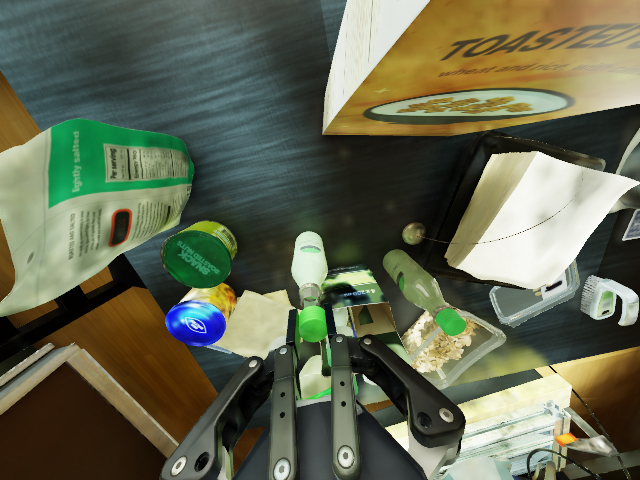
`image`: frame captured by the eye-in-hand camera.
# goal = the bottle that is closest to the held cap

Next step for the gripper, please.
Shift the held cap 2.2 mm left and 2.2 mm away from the camera. Then push it straight on.
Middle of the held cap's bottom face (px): [313, 316]
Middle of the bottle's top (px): [310, 304]
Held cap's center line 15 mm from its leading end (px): [313, 328]
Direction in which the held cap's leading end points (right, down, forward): [-0.06, -0.34, 0.94]
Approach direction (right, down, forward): [-0.06, -0.36, 0.93]
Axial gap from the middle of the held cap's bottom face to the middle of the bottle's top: 18.9 mm
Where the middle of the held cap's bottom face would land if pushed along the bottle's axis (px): [312, 302]
